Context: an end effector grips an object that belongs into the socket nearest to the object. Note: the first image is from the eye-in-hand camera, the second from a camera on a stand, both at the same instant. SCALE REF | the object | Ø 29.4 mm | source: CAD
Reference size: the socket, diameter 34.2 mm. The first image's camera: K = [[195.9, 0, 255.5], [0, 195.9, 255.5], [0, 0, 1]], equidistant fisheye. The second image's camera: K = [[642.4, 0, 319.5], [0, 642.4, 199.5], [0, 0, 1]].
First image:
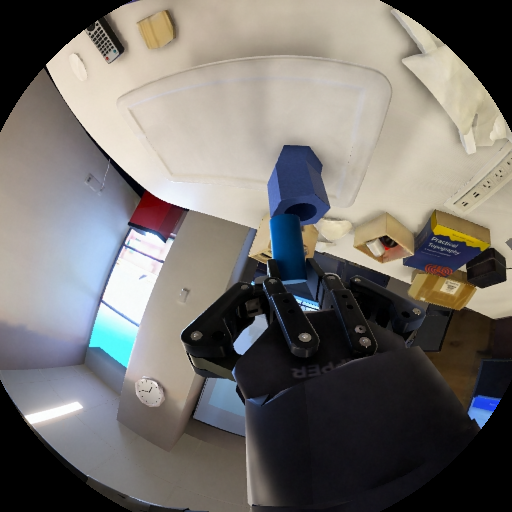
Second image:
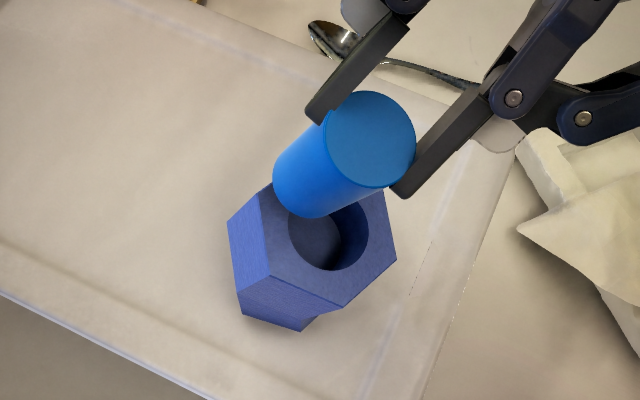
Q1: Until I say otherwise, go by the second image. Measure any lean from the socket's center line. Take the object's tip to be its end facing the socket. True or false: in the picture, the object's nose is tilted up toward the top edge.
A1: True
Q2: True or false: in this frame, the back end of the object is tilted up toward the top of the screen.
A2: False
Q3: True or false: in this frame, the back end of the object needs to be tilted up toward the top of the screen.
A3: True
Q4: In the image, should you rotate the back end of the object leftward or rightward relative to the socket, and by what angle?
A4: Rightward, 3.1°
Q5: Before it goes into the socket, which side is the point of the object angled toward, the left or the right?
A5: It's angled toward the right.
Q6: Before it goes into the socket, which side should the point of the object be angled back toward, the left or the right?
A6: It should be angled back toward the left.
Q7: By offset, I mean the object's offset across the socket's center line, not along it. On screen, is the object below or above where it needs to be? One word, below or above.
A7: above
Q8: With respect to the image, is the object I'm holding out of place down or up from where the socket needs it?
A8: up
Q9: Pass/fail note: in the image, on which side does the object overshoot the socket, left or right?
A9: Left
